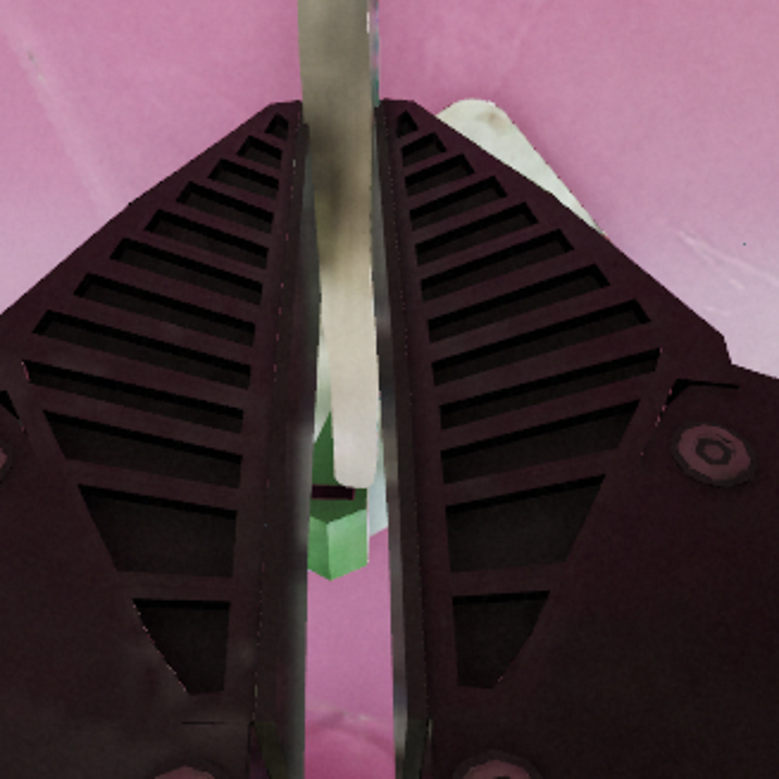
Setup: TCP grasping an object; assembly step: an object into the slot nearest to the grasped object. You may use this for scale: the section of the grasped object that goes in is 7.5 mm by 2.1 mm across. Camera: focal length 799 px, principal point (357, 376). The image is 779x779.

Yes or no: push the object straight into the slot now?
No. Tilt the object's rear end 15° away from the camera, pivoting on its leading end. Roll it 6° counterclockwise, as seen from its rear end. Move the object 4.8 mm left and 7.1 mm away from the camera. Then slide it straight in.
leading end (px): (355, 482)
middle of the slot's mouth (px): (330, 492)
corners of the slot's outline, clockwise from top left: (308, 484), (353, 485), (352, 499), (307, 498)
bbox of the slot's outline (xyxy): [307, 484, 353, 499]
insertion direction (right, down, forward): [0.02, 0.79, 0.61]
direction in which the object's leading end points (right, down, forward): [0.01, 0.60, 0.80]
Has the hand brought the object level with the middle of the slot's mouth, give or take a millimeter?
no
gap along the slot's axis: 9.6 mm
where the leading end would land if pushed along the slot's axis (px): (356, 517)
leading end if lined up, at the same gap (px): (328, 457)
